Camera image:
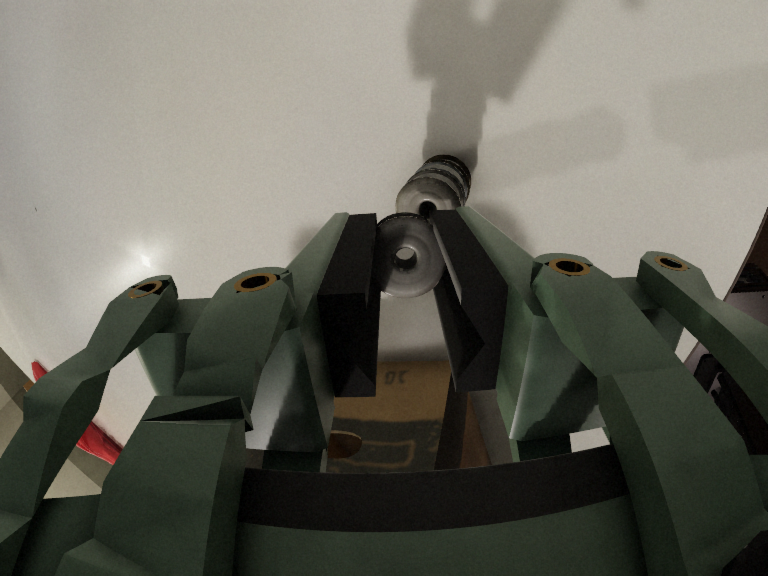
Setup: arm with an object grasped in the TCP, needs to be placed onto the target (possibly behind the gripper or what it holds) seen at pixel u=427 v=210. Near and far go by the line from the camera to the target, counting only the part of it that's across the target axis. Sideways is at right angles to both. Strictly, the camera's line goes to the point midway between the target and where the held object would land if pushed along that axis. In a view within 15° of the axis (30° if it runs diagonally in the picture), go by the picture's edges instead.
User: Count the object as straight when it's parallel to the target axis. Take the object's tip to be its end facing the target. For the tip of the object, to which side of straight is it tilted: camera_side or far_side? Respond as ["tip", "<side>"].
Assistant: ["tip", "far_side"]
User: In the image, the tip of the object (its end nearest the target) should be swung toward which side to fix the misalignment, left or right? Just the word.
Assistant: right
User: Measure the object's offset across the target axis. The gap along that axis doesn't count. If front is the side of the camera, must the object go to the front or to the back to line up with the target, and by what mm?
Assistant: To the front, 7 mm.
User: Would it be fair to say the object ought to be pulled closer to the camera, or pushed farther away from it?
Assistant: pulled
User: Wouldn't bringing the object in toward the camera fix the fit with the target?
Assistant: Yes
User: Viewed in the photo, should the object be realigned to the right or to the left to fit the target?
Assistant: Right
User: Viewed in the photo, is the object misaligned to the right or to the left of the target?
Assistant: Left
